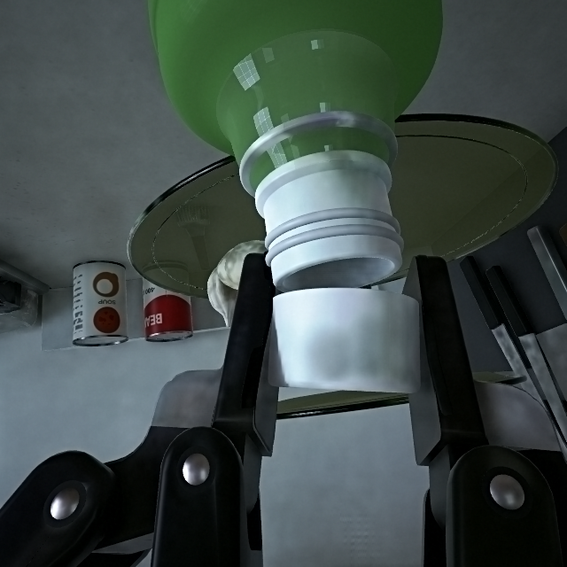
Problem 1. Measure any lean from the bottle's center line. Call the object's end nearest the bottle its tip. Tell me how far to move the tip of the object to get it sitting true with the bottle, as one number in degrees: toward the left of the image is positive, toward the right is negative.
11°

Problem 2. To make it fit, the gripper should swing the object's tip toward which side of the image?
Left

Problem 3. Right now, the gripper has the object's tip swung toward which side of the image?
Right

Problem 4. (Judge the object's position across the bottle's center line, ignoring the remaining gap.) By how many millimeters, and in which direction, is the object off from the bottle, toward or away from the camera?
4.3 mm away from the camera

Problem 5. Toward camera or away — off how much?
4.3 mm away from the camera.

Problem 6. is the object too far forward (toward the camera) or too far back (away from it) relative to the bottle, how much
too far back, 4.3 mm
